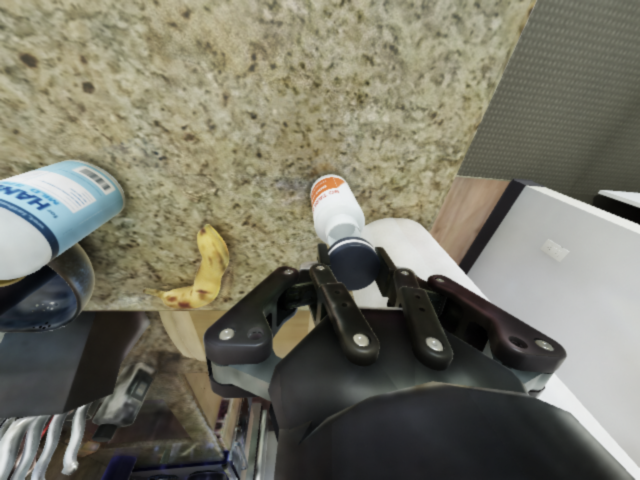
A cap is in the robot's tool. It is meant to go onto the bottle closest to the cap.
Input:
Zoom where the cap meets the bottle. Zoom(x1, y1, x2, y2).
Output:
zoom(270, 200, 370, 300)
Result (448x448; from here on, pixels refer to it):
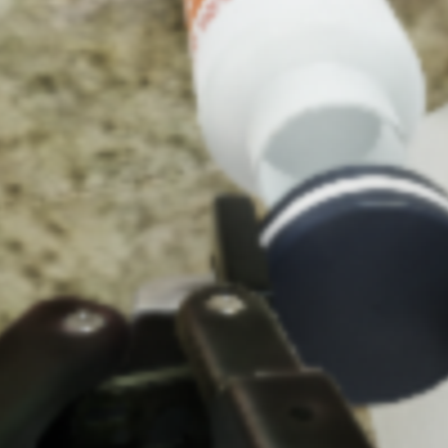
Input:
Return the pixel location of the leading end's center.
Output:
(360, 265)
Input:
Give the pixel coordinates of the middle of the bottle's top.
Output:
(332, 168)
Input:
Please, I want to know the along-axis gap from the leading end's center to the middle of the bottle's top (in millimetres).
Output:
33
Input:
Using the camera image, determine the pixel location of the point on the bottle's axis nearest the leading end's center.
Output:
(366, 273)
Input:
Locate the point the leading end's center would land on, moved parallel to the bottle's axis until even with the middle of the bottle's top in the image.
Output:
(327, 160)
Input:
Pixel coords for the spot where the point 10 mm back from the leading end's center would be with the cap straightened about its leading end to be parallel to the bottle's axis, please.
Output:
(372, 304)
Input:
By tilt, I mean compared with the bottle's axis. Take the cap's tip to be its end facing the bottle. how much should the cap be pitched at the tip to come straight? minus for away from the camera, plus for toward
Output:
+10°
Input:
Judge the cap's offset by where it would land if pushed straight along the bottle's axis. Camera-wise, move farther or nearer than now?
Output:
Farther
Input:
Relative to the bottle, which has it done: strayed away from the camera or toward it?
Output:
toward
